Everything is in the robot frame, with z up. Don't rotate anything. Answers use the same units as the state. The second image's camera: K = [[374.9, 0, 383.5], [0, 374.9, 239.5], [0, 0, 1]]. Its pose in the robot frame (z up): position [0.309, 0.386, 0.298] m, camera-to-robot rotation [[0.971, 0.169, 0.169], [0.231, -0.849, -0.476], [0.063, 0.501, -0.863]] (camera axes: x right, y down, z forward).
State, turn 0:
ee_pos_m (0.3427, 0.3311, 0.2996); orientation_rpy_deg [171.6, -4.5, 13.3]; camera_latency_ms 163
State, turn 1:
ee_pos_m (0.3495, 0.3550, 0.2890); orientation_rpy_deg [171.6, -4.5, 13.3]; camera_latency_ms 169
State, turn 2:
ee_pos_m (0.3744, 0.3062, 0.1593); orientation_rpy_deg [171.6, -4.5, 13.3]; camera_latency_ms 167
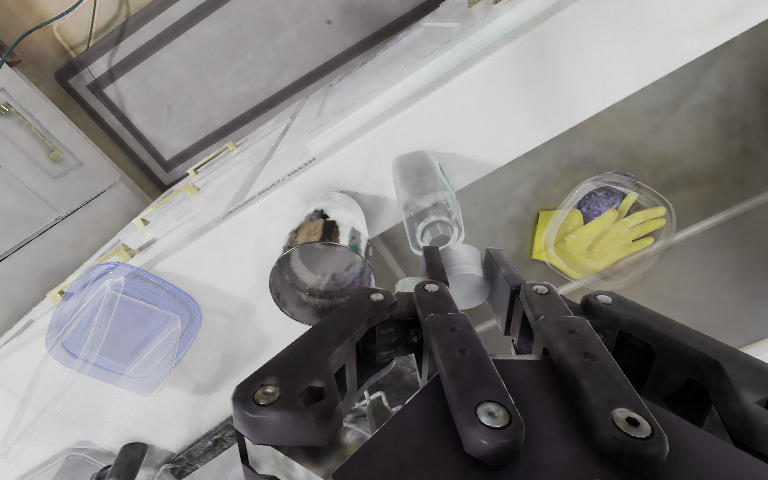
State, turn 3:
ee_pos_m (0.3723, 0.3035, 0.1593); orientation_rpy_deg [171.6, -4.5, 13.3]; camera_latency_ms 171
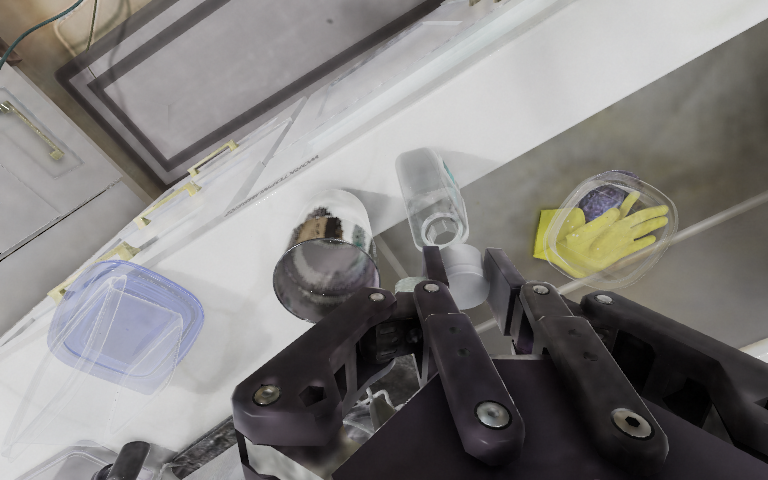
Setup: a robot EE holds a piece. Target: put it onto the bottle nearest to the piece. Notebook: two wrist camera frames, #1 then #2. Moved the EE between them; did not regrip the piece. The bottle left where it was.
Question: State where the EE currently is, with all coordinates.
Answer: (0.3723, 0.3035, 0.1593)

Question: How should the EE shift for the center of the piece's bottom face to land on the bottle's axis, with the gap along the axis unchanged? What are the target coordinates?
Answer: (0.3771, 0.2953, 0.1593)

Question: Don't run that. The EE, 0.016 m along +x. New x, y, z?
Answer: (0.3883, 0.3035, 0.1593)

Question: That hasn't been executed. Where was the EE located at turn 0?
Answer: (0.3427, 0.3311, 0.2996)
